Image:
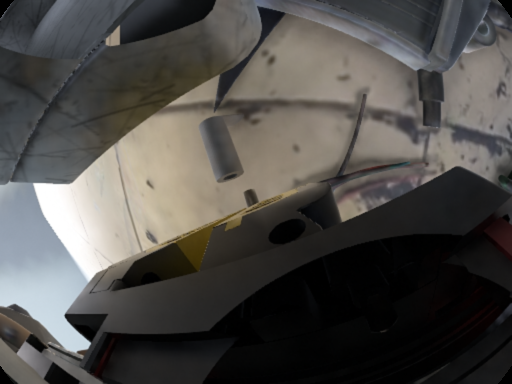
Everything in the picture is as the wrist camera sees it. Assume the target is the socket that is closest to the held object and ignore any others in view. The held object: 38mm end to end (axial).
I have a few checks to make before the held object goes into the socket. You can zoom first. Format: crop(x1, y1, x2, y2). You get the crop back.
crop(200, 130, 300, 230)
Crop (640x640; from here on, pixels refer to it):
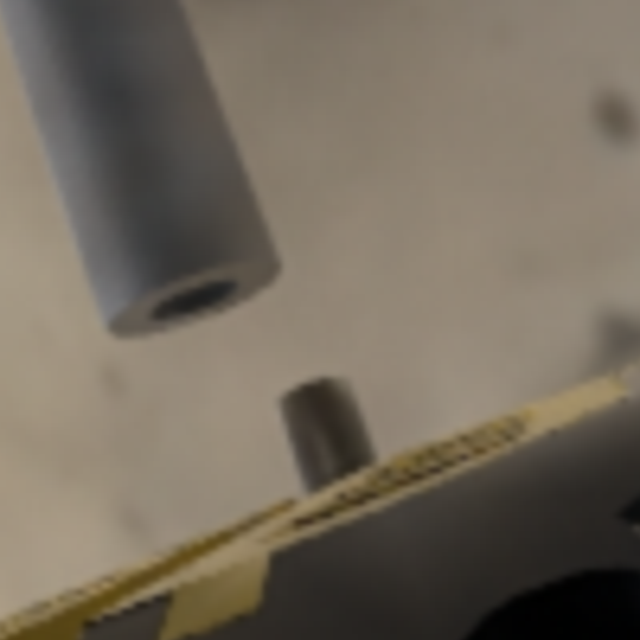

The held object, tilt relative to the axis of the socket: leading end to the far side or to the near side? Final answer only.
Far side

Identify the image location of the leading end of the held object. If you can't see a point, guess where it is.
x=313, y=393

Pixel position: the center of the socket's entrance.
x=194, y=300

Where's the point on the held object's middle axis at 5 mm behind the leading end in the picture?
x=332, y=450

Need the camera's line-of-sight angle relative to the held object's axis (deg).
72°

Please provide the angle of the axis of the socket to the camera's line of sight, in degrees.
76°

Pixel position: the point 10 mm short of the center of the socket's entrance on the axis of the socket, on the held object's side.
x=235, y=412

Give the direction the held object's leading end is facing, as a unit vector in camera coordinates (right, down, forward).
[-0.31, -0.90, 0.30]

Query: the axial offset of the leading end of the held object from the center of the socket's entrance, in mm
10.9 mm

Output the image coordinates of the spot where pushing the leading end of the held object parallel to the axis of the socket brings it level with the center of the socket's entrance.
x=267, y=272

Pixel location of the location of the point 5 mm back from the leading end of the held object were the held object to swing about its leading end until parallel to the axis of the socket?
x=335, y=451
